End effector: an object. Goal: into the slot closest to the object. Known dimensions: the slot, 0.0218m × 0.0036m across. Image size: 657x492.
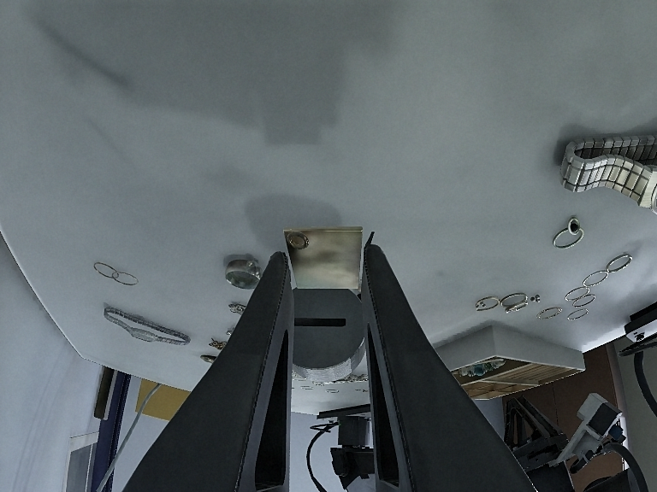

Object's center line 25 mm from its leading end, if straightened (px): (319, 239)
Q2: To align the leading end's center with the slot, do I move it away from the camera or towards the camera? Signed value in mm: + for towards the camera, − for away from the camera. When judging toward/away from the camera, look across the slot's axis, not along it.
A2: -3.4
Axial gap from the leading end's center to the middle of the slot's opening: 32.5 mm
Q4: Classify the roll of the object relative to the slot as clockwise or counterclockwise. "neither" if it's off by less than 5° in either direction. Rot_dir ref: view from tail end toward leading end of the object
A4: neither
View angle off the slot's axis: 24°
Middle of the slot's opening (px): (318, 322)
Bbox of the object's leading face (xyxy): [298, 285, 357, 289]
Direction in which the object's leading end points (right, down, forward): [0.09, 0.57, 0.81]
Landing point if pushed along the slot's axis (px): (334, 326)
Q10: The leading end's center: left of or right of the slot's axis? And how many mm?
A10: Right, 5.8 mm
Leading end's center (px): (327, 287)
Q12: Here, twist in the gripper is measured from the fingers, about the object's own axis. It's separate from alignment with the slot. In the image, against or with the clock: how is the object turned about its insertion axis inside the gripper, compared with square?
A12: with the clock
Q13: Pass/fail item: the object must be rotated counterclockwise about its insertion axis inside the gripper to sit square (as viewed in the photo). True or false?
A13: True
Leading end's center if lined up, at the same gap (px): (307, 282)
